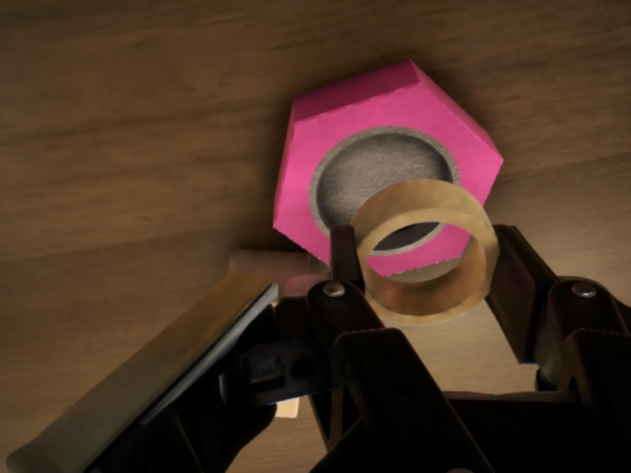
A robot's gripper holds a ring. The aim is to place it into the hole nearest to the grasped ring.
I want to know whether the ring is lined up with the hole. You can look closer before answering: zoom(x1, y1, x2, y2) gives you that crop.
zoom(230, 90, 520, 380)
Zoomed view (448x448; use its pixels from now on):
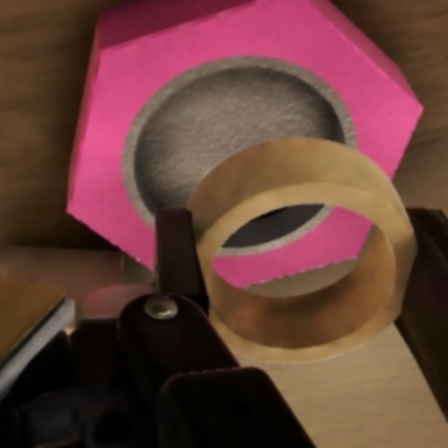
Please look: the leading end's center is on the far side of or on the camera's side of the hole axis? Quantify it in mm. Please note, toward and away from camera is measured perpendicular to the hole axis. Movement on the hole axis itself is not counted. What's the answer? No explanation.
3.6 mm to the far side
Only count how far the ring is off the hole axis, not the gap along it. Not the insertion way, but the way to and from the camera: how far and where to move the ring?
3.6 mm closer to the camera
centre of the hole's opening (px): [239, 163]
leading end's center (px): [288, 230]
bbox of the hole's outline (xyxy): [133, 67, 345, 247]
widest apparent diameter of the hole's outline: 214 px
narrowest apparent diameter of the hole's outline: 178 px
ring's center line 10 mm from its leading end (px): [297, 263]
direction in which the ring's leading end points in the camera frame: [-0.01, -0.59, 0.81]
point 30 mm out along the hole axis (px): [259, 252]
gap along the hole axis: 21.0 mm
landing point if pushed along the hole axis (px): [272, 170]
